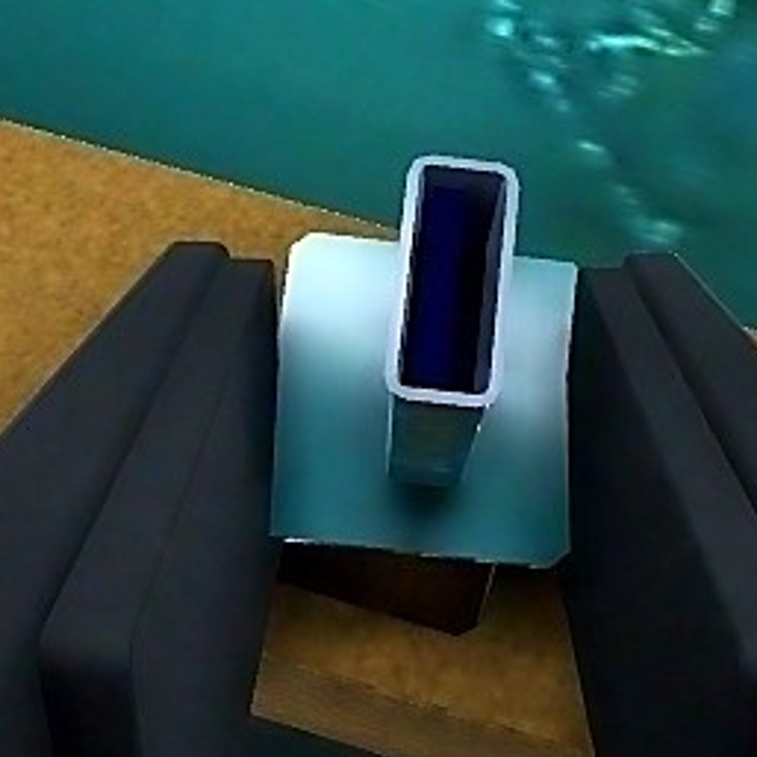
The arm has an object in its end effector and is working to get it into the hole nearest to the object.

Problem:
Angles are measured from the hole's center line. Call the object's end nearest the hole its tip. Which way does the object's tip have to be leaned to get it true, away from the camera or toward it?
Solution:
Toward
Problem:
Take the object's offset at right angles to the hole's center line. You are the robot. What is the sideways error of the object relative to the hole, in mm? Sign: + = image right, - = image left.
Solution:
+3.3 mm
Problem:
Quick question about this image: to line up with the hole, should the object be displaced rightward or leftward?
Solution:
It should be displaced leftward.
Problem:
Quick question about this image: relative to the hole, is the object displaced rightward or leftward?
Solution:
It's displaced rightward.
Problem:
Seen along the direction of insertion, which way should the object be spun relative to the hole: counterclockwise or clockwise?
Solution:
It should be spun clockwise.
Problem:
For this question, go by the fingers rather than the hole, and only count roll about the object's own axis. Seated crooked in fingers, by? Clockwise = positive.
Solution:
+5.0°
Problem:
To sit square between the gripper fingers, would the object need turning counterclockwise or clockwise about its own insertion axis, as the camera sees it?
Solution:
Counterclockwise
